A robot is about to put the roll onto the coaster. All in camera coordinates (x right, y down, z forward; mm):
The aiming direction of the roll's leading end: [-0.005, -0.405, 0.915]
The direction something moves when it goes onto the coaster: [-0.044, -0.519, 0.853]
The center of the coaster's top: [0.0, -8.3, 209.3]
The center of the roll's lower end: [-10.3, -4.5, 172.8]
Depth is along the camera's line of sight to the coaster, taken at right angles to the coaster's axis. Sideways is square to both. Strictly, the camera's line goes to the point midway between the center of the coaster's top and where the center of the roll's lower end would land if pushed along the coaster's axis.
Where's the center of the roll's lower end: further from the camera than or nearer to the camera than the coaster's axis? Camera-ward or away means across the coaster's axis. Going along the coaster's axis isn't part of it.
Nearer

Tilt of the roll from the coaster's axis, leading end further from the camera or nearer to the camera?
Further

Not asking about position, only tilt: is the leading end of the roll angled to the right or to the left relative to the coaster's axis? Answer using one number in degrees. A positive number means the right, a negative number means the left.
2

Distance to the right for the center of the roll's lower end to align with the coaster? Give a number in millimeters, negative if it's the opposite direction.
11.3
